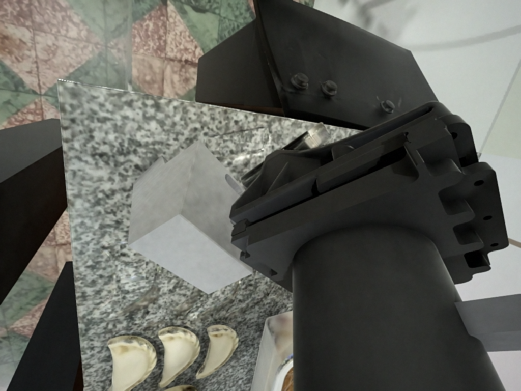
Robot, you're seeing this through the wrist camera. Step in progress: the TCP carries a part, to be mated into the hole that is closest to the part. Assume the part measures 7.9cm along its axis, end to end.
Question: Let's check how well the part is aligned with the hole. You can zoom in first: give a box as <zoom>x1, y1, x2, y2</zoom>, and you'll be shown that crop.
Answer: <zoom>200, 90, 370, 260</zoom>
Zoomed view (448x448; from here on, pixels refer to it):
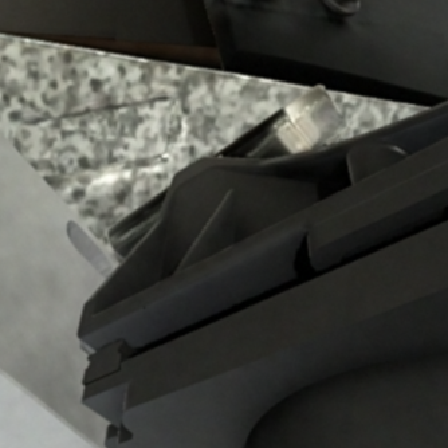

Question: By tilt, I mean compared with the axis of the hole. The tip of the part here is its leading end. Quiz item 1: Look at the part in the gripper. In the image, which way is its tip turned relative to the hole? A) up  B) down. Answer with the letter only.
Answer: B

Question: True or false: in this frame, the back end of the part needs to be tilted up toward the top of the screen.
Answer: False

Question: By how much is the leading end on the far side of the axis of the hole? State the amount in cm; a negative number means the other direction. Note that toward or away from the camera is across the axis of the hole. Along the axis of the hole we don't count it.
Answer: -0.64

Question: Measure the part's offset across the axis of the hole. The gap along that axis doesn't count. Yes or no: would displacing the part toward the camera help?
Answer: No

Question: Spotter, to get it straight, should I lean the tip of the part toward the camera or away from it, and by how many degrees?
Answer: Toward the camera, 6.2°

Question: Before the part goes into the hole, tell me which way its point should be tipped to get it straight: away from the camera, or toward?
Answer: Toward

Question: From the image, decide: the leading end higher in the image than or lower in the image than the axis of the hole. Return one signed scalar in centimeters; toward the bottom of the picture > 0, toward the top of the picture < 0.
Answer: 0.76

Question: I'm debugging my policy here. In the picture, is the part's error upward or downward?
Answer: Downward

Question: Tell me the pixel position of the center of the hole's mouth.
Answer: (91, 252)

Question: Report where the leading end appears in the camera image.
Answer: (129, 255)

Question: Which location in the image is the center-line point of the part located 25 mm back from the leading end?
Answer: (189, 215)

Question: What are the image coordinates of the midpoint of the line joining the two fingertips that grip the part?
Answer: (215, 193)

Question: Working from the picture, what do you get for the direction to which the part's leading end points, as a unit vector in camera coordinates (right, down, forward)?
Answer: [-0.78, 0.49, 0.38]

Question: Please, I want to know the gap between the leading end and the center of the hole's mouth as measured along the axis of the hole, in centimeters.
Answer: 1.31

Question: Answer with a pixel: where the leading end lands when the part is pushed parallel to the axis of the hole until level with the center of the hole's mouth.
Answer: (97, 274)

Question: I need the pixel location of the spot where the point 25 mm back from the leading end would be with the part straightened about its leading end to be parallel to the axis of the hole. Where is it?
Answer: (193, 217)
